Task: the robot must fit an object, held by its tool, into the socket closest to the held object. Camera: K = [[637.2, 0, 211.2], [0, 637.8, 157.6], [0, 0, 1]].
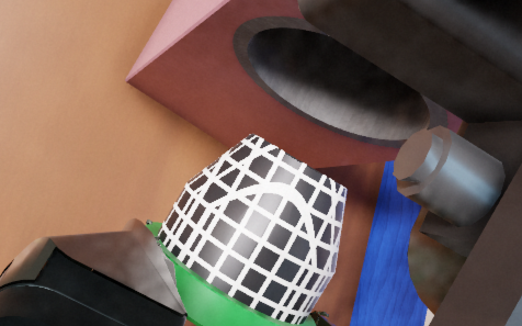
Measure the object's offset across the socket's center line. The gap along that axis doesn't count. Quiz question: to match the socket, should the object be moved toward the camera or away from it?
Toward it
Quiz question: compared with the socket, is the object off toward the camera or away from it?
Away from it
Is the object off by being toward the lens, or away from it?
Away from the lens, 3 mm.
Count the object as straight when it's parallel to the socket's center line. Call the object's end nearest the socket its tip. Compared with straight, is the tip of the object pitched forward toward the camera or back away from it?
The tip is pitched forward toward the camera.
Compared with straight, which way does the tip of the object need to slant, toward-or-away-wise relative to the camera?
Away from the camera
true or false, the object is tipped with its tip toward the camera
true
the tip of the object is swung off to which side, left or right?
right
